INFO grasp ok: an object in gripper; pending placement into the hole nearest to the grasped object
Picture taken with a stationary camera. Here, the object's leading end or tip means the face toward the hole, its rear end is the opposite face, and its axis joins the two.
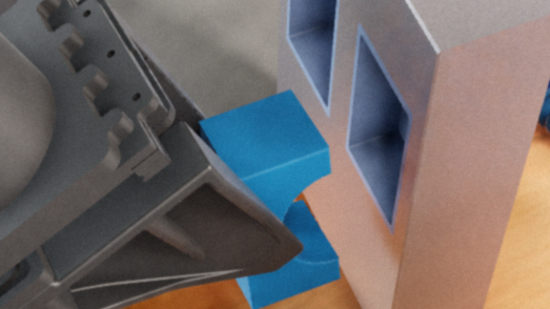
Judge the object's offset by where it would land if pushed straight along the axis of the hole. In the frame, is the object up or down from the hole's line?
It's down from the line in the frame.
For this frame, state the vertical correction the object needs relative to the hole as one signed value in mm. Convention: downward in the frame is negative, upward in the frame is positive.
+9.3 mm
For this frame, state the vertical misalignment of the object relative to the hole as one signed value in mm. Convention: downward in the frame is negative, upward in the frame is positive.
-9.3 mm
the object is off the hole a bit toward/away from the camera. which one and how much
away, 5.3 mm
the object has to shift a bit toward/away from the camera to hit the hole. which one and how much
toward, 5.3 mm
